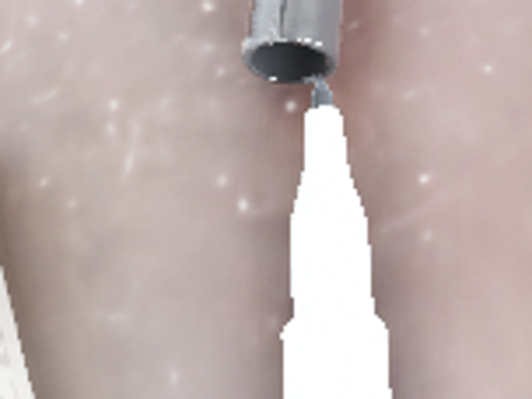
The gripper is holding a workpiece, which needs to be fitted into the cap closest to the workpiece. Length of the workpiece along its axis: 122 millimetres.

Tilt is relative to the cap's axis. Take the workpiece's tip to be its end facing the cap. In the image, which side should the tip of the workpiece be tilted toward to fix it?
Right
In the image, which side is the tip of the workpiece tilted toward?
Left
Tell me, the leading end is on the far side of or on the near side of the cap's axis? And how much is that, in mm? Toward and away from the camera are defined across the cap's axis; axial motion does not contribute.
Near side, 0.3 mm
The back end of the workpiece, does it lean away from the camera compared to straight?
No
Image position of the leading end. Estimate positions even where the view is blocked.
(321, 80)
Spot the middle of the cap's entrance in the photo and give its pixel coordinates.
(289, 62)
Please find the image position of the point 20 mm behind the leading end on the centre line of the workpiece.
(328, 222)
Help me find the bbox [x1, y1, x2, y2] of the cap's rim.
[250, 43, 327, 81]
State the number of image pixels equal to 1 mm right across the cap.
8.6
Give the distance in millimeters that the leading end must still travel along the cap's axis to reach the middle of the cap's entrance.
2.3 mm
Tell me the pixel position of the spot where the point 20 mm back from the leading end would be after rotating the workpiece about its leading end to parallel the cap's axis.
(305, 227)
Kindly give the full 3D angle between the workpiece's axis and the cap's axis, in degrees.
8°
